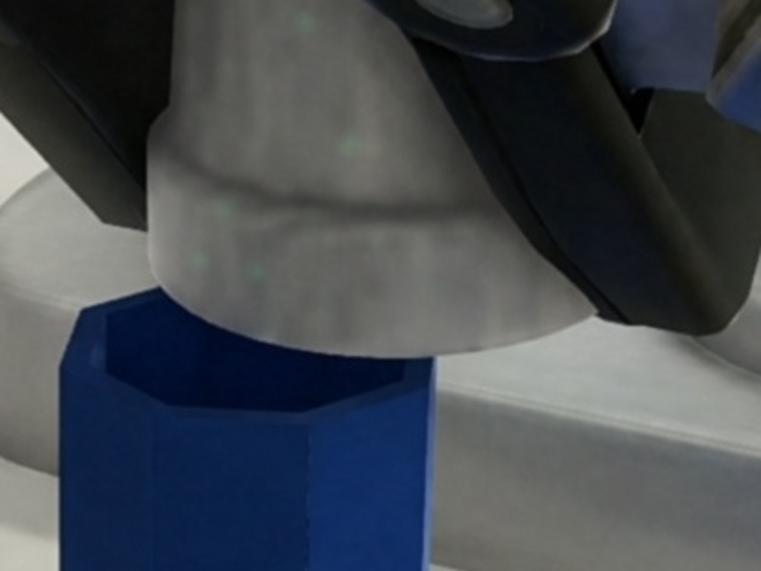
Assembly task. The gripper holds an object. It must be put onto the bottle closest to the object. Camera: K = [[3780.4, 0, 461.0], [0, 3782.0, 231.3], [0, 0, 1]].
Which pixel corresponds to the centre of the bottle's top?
[252, 345]
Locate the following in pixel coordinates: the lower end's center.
[392, 259]
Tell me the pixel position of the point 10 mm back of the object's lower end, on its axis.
[394, 79]
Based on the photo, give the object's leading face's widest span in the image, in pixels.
485
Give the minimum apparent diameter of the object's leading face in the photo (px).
191
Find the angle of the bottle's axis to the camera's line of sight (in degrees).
67
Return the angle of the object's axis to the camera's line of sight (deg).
67
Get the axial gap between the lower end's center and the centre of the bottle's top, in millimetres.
3
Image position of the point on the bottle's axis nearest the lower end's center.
[253, 284]
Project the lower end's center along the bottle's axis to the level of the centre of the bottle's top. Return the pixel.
[390, 319]
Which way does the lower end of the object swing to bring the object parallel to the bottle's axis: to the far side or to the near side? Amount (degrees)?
1 degree to the near side
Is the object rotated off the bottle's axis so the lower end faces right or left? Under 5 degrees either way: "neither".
neither
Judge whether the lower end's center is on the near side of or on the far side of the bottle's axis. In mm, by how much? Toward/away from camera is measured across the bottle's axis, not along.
4 mm to the far side
